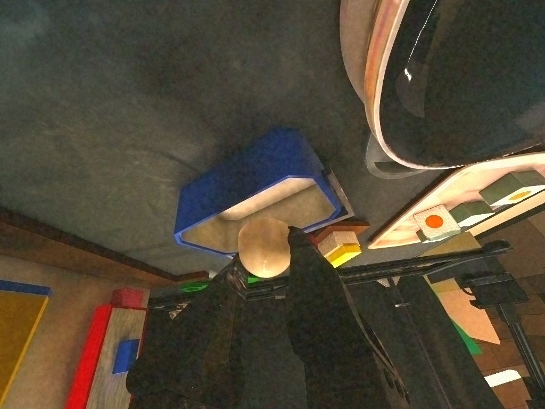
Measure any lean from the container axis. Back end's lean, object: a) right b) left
b
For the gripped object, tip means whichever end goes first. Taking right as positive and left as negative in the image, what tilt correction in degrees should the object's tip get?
-5°
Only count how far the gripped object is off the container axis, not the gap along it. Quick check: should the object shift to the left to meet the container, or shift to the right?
It should shift to the left.
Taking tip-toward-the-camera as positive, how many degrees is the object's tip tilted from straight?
-17 degrees
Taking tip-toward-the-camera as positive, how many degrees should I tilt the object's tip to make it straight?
17 degrees
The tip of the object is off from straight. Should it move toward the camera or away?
toward
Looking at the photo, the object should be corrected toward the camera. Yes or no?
No
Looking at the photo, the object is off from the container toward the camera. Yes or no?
Yes
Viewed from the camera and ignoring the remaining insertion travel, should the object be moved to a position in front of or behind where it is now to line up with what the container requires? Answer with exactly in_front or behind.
behind
